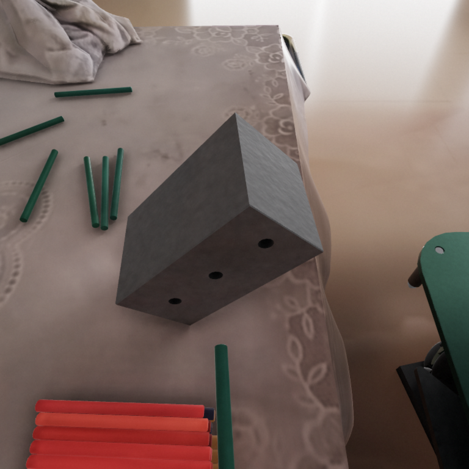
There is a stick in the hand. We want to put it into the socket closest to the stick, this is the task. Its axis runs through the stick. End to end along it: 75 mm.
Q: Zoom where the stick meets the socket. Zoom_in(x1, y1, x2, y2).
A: zoom_in(140, 230, 330, 420)
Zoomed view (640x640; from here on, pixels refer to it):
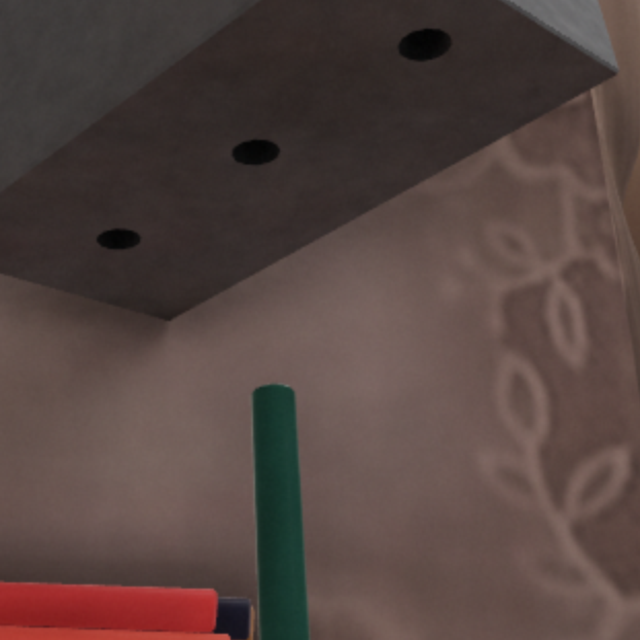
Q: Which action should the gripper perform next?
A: It's lined up and straight, so push it straight in.
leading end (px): [272, 391]
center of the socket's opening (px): [255, 152]
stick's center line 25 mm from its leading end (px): [284, 637]
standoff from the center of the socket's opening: 31.2 mm
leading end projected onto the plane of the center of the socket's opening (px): [258, 153]
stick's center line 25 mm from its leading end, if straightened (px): [287, 639]
